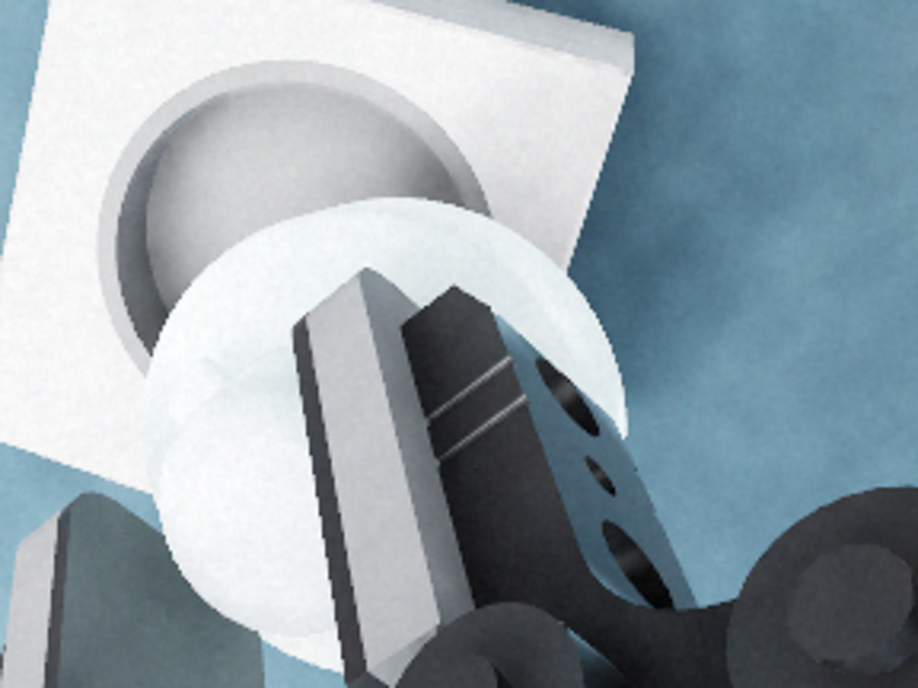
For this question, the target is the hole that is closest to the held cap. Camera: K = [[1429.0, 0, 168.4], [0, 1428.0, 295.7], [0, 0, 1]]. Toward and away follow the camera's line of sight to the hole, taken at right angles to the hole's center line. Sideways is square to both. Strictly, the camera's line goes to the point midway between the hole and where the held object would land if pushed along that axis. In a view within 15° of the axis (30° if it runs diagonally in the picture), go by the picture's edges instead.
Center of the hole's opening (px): (289, 265)
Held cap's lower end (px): (400, 414)
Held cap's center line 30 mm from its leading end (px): (294, 497)
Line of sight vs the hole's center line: 20°
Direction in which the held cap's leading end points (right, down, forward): [0.42, -0.14, 0.90]
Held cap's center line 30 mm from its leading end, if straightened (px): (343, 552)
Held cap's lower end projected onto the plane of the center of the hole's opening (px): (439, 320)
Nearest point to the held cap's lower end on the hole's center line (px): (221, 346)
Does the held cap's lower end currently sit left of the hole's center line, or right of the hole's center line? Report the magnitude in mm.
Right, 18 mm
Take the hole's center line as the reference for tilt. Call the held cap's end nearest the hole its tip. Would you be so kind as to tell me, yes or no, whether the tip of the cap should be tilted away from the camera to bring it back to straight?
No
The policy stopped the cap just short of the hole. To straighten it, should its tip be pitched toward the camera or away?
Its tip should be pitched toward the camera.
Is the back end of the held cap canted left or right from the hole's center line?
Left
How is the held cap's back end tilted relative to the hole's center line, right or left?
Left
